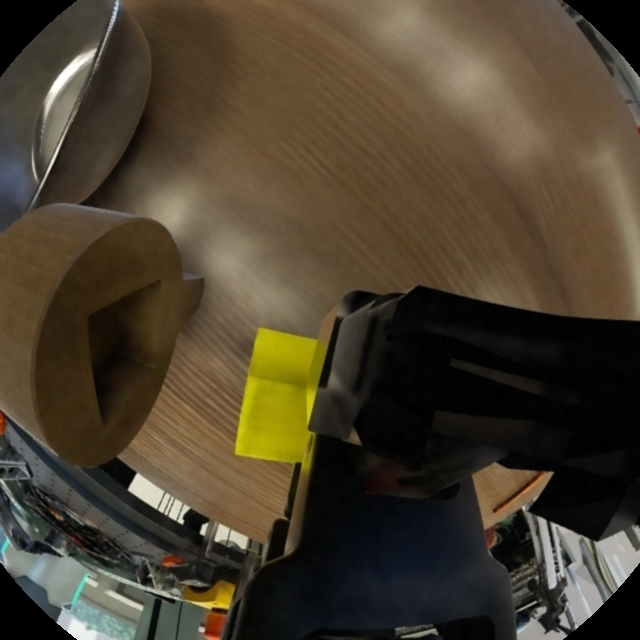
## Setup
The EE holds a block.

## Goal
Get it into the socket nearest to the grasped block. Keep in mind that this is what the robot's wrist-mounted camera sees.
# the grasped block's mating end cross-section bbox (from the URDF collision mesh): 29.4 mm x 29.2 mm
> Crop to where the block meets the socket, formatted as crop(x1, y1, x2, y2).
crop(0, 130, 380, 510)
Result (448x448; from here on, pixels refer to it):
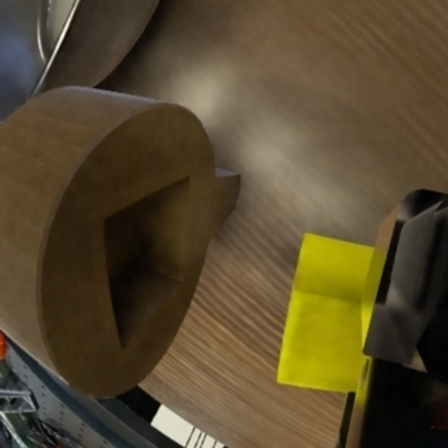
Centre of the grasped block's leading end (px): [288, 305]
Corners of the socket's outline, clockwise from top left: [102, 219], [190, 174], [184, 280], [122, 351]
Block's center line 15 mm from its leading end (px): [345, 316]
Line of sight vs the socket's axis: 60°
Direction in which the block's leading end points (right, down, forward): [-0.95, -0.23, -0.21]
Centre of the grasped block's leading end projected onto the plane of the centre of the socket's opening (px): [183, 269]
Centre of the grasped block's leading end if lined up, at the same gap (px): [280, 304]
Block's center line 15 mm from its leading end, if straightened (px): [345, 320]
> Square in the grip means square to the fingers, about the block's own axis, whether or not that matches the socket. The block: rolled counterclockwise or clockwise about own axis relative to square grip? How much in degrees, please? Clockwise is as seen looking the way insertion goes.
Clockwise, 1°
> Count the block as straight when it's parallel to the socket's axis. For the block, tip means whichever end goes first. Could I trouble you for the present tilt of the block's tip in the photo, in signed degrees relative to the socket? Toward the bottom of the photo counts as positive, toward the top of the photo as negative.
+5°
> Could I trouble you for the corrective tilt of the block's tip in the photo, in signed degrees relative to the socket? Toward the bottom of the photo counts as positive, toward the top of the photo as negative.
-5°
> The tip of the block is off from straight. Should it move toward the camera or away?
away
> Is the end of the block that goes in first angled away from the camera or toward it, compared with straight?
toward
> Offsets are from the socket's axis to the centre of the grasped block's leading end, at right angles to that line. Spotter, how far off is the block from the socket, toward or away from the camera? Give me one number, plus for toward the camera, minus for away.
-18 mm
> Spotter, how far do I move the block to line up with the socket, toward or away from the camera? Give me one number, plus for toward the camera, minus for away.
+18 mm
